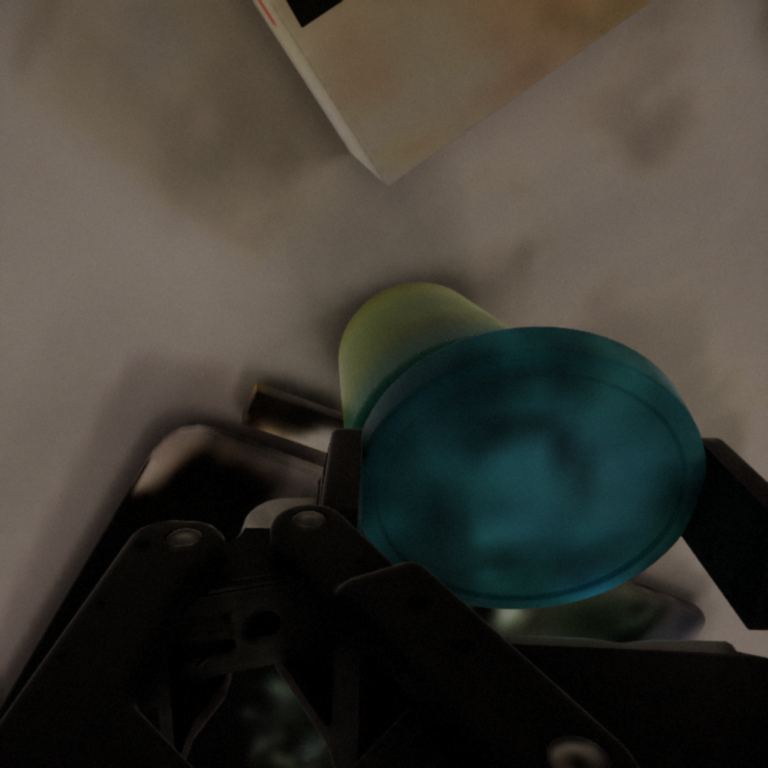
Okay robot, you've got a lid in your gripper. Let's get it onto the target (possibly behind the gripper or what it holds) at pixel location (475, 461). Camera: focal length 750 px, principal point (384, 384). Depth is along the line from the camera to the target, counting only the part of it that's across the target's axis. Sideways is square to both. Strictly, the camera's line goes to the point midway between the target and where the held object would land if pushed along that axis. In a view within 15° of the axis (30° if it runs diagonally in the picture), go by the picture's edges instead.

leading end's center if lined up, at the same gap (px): (506, 515)
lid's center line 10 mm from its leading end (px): (528, 500)
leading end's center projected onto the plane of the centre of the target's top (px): (488, 418)
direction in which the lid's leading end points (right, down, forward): [0.01, -0.57, 0.82]
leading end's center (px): (521, 468)
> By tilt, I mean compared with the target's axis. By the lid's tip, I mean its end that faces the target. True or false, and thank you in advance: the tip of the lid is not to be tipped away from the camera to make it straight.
False
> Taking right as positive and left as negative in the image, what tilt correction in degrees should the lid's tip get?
-15°
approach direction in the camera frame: [-0.18, -0.40, 0.90]
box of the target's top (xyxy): [345, 339, 600, 569]
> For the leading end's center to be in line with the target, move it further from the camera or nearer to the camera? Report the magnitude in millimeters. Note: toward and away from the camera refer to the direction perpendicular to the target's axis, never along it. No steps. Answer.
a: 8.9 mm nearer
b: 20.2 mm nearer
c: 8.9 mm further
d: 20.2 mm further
c
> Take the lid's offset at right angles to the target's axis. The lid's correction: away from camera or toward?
Away from the camera.
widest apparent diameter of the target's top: 264 px
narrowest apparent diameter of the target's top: 217 px
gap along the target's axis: 24.0 mm
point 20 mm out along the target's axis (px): (501, 505)
